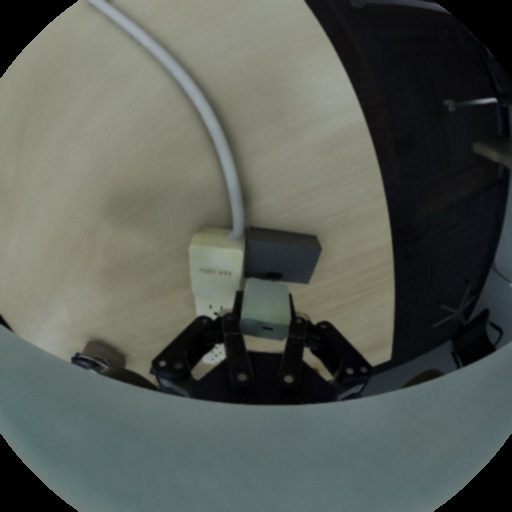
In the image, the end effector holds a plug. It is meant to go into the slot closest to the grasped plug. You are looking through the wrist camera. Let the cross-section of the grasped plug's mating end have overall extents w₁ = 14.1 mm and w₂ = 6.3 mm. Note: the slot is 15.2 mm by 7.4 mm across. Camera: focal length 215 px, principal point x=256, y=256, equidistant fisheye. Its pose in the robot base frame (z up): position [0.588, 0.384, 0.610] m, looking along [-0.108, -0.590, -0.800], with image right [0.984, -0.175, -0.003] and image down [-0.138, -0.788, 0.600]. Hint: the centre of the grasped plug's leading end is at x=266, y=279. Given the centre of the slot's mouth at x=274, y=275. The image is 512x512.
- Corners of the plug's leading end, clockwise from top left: x=260, y=275, x=274, y=278, x=272, y=282, x=258, y=279
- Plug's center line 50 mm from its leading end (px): x=266, y=317
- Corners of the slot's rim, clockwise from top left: x=267, y=271, x=282, y=273, x=281, y=278, x=266, y=277
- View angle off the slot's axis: 42°
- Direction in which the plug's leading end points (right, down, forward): [0.04, -0.54, 0.84]
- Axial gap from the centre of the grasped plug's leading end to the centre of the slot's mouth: 3.0 mm
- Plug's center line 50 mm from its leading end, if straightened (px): x=268, y=320
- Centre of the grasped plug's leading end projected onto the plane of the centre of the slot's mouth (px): x=266, y=276
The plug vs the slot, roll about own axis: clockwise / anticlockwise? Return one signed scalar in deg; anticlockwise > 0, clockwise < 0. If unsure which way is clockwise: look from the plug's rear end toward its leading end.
-6
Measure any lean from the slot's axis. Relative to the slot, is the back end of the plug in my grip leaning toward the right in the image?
No
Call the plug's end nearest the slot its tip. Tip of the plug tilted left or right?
Right
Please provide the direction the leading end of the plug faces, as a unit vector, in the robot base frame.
[0.02, -0.08, -1.00]
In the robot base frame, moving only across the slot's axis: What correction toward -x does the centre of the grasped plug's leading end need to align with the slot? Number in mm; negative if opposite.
-8.5
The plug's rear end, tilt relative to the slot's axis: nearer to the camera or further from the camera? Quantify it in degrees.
Nearer, 4°
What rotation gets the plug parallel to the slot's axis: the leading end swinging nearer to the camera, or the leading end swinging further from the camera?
Nearer
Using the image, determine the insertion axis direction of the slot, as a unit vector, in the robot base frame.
[0.00, 0.00, -1.00]
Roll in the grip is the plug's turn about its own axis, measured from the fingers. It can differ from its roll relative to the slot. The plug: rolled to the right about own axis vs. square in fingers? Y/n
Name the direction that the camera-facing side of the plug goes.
Yes
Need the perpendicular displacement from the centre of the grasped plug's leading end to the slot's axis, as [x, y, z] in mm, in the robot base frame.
[8.5, 0.6, 0.0]
